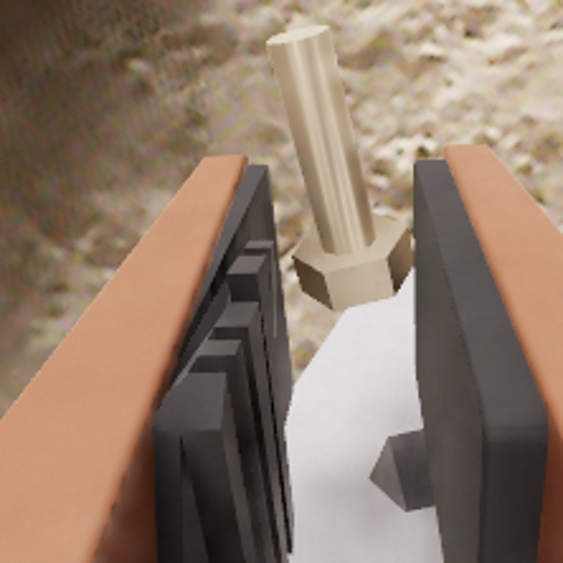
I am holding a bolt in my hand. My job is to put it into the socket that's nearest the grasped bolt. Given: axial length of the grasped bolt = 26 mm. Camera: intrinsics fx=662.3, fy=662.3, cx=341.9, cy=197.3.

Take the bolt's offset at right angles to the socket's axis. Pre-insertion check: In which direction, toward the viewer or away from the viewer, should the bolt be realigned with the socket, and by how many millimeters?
Away from the viewer, 3 mm
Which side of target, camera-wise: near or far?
Near.
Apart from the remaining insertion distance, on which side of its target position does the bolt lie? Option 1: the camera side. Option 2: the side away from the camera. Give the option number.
1
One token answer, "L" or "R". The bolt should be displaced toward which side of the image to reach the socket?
R
